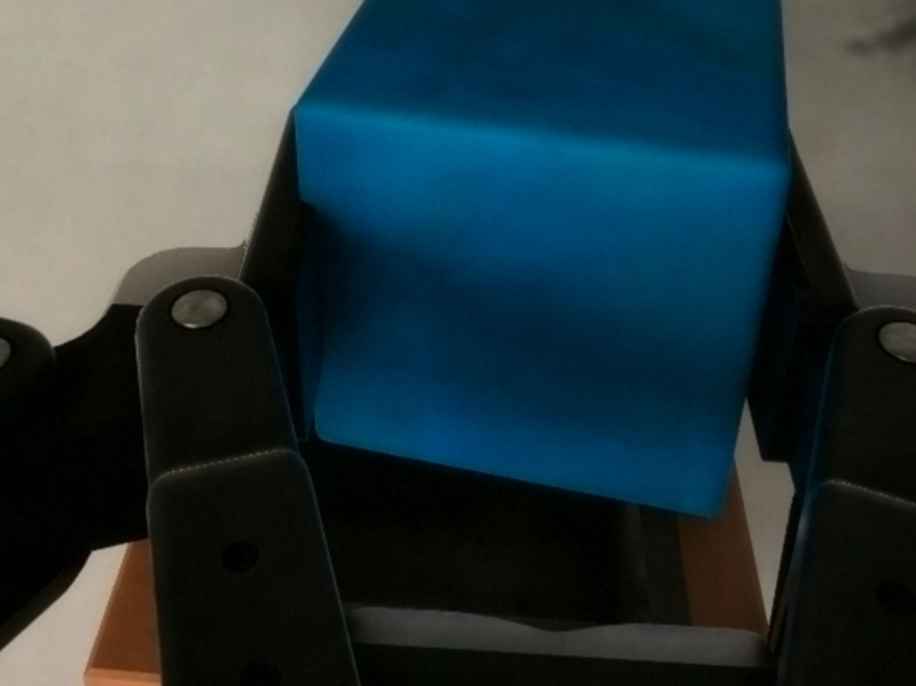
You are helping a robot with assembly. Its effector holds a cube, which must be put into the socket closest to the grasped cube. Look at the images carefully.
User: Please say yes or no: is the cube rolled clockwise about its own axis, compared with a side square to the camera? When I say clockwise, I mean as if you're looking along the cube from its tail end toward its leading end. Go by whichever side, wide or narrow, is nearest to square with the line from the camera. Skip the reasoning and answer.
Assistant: Yes
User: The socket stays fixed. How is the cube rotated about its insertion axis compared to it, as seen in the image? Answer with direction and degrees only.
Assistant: clockwise 10 degrees
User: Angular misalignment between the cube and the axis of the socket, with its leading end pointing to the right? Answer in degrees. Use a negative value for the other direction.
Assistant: +1
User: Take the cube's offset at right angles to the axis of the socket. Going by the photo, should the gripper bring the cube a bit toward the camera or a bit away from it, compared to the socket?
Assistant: A bit toward the camera, 4 mm.
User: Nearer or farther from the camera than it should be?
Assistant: farther
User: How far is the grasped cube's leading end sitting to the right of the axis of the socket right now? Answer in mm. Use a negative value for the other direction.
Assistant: +12
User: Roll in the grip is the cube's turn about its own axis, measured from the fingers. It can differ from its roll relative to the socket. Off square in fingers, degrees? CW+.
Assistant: +10°
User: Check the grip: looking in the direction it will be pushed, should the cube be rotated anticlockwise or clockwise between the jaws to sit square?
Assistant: It should be rotated anticlockwise between the jaws.
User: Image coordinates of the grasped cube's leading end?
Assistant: [540, 343]
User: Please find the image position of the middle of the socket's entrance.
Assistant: [446, 442]
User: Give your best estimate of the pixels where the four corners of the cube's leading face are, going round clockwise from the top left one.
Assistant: [410, 213], [727, 260], [721, 525], [313, 444]
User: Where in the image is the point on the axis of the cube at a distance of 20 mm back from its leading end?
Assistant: [548, 228]
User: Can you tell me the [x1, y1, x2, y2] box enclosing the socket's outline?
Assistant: [224, 306, 651, 627]
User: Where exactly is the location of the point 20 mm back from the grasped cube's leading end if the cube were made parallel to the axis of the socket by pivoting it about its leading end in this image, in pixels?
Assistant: [551, 229]
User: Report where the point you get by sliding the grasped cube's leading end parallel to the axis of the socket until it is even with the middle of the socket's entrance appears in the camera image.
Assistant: [532, 427]
